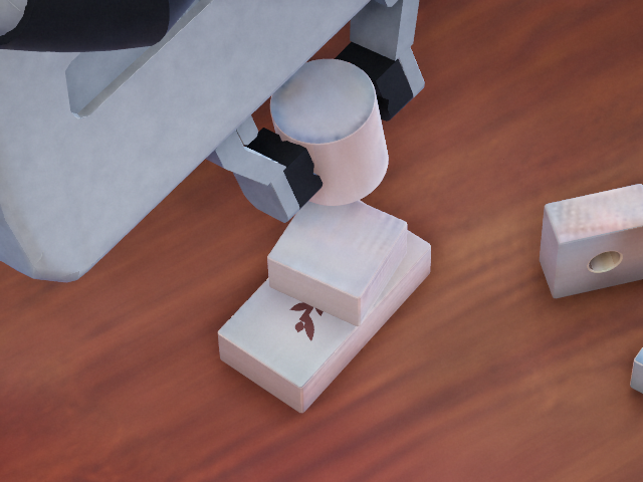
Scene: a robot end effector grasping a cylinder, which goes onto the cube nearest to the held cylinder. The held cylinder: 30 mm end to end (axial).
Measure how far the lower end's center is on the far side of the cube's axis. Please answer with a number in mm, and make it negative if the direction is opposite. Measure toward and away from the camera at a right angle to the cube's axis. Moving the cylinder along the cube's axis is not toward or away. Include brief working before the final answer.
Lower end at (337,163), cube at (337,239)
Gap along the axis ≈ 14.4 mm
Pushed straight on, it lands at (337,193)
Its miss has a component of 45.7 px away from the camera
Scale that way ≈ 2.89 px/mm
Offset = 45.7 / 2.89 = 15.8 mm
Answer: 15.8
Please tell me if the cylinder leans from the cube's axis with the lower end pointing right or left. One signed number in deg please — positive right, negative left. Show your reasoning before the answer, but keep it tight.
Lower end at (337,163)
20 mm back along its center line: (327,121)
If it were straight, that would be at (336,120)
The difference has a component of 8.8 px left
At about 3.65 px/mm, that's 8.8 / 3.65 = 2.4 mm
Its back end leans asin(2.4 / 20) = 7° that way, so its lower end points right
Answer: 7
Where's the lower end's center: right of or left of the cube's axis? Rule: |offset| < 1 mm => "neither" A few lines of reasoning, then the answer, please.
Lower end at (337,163), cube at (337,239)
Gap along the axis ≈ 14.4 mm
Pushed straight on, it lands at (337,193)
Its miss has a component of 1.3 px right
Scale that way ≈ 3.53 px/mm
Offset = 1.3 / 3.53 = 0.4 mm
Answer: neither
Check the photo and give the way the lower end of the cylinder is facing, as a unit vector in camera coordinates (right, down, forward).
[0.14, 0.55, 0.82]
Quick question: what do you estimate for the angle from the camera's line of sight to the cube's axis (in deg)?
34 degrees
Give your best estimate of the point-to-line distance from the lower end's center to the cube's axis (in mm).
15.8 mm
